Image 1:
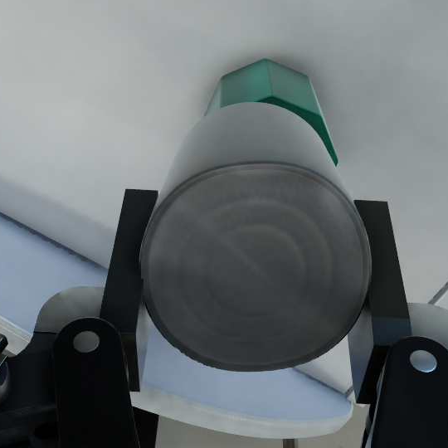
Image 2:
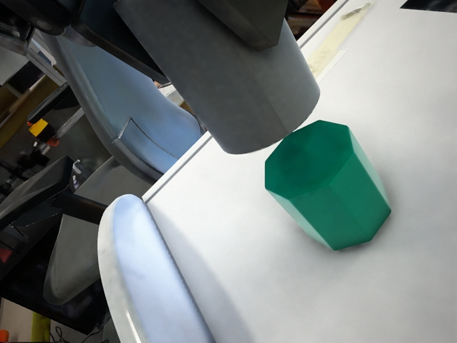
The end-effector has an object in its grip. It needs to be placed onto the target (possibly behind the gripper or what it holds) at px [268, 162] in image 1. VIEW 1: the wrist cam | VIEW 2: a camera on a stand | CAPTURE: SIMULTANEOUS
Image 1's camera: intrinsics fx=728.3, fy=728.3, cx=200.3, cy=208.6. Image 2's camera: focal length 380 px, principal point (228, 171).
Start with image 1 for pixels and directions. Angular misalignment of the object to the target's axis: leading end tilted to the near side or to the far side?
Far side
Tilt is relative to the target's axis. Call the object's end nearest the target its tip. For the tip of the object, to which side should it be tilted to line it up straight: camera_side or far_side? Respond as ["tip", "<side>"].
["tip", "camera_side"]
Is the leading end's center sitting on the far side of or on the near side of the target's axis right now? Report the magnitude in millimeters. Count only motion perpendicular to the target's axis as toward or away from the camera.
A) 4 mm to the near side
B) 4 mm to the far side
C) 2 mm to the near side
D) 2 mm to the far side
A
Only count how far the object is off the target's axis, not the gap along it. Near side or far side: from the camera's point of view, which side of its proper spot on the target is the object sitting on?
Near side
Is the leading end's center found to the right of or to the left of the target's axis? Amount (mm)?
5 mm left
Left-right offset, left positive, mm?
5 mm
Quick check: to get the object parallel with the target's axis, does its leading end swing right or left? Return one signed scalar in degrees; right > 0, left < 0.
0
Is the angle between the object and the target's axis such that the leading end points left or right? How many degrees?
0°
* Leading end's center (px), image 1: (251, 180)
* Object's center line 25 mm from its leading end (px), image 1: (252, 210)
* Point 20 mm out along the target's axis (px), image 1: (272, 191)
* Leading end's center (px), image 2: (268, 117)
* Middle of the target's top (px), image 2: (304, 156)
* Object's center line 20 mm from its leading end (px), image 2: (241, 74)
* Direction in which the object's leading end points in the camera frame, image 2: [0.54, 0.70, 0.47]
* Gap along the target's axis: 21 mm
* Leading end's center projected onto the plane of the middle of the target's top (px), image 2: (295, 151)
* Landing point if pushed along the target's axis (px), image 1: (249, 151)
